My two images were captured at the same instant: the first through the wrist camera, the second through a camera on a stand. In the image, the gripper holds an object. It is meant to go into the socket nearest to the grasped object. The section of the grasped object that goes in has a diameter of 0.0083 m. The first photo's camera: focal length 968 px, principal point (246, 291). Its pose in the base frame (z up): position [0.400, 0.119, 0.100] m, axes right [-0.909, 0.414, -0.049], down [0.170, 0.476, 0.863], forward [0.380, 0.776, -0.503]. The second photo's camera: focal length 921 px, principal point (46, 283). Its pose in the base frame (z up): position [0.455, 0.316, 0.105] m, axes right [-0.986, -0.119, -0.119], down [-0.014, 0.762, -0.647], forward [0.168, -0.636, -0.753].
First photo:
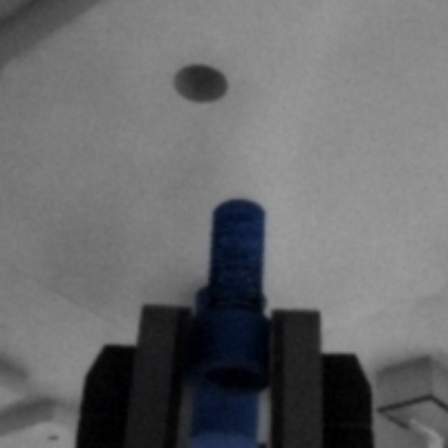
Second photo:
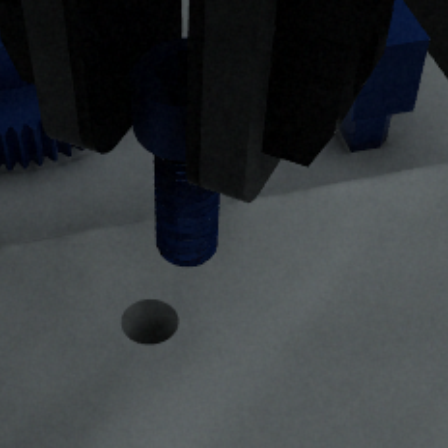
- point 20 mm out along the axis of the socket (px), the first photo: (191, 180)
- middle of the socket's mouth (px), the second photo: (149, 320)
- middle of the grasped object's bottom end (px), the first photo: (239, 212)
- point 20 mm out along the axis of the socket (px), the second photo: (144, 234)
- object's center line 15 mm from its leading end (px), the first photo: (233, 295)
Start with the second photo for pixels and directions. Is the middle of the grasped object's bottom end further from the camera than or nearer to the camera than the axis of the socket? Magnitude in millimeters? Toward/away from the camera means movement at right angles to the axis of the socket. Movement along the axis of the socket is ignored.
nearer, 6 mm
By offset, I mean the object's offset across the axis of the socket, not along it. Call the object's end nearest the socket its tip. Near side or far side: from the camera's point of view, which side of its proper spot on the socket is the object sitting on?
Near side
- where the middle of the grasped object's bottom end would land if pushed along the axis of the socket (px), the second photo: (187, 349)
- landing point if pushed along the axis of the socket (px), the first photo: (246, 96)
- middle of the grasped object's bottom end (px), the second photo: (186, 244)
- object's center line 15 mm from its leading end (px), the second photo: (185, 161)
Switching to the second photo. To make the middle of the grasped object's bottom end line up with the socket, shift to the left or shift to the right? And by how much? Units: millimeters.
left, 6 mm
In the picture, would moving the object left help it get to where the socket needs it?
Yes
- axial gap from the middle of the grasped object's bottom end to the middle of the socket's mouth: 24 mm
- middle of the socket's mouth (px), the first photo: (200, 84)
